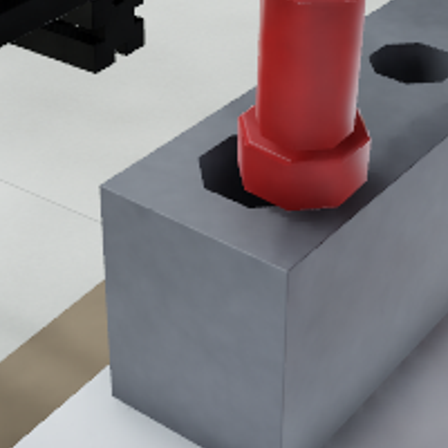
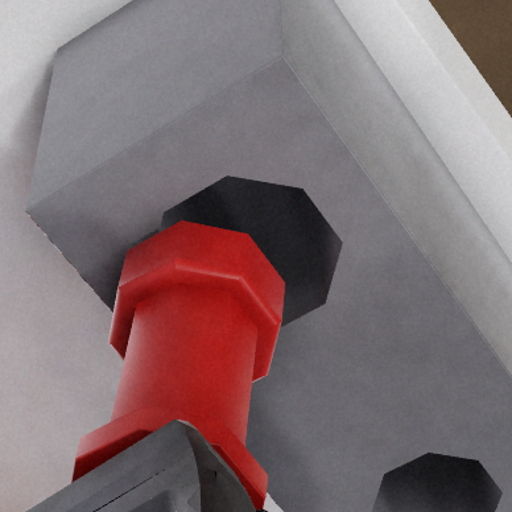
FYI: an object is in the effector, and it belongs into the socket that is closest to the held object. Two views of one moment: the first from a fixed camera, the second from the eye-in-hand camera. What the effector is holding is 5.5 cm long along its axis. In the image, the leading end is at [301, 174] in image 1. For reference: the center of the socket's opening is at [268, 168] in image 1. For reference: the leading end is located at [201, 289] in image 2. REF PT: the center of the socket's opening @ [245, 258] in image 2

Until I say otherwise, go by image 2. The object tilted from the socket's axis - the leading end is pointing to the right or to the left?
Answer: Right
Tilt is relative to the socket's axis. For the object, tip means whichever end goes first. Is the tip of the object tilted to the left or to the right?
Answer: The tip is tilted to the right.
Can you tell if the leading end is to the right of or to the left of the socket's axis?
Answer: Left
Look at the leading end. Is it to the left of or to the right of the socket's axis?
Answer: Left
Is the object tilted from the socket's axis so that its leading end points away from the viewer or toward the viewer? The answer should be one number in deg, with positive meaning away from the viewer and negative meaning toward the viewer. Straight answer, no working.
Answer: 1
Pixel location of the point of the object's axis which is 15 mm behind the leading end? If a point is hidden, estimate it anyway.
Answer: [188, 362]
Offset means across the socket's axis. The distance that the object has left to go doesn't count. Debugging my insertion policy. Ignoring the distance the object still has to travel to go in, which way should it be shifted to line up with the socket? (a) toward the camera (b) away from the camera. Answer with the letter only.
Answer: a
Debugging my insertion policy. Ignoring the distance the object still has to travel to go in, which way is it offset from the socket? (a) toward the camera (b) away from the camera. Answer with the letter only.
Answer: b
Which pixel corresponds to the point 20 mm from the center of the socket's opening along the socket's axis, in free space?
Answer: [248, 358]
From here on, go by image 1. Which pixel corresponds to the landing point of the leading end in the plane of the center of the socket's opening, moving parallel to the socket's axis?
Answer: [300, 181]
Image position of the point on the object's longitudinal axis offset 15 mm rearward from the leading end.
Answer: [306, 95]
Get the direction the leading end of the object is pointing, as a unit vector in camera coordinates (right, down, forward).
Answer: [-0.05, 0.82, 0.57]
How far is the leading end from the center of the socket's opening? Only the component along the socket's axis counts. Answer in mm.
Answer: 1 mm
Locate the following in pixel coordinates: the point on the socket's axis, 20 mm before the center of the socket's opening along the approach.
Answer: [271, 56]
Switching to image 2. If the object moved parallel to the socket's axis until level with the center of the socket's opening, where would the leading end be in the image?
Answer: [201, 283]
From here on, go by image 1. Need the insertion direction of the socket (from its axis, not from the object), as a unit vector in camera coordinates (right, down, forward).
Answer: [-0.03, 0.86, 0.50]
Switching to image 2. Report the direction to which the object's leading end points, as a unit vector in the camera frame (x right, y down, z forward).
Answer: [0.11, -0.55, 0.83]
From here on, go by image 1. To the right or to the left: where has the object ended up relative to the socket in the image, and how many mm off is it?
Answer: To the right, 5 mm
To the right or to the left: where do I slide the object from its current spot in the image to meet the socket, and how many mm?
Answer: To the left, 5 mm
